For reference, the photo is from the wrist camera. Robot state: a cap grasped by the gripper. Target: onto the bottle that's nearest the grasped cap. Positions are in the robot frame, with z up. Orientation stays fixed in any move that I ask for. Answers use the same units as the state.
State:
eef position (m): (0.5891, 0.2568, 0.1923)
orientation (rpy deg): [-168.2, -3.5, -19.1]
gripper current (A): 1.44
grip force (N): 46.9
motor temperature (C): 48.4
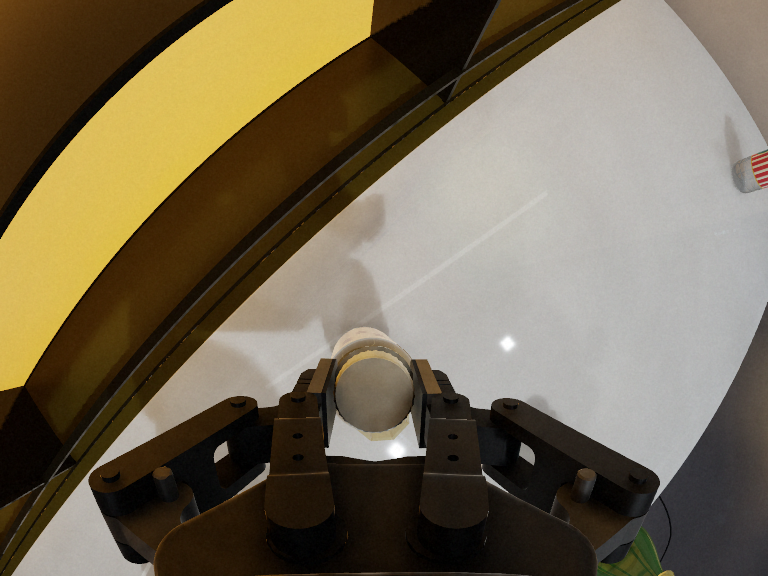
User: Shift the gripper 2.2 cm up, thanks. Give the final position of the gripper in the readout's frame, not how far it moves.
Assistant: (0.5891, 0.2568, 0.2143)
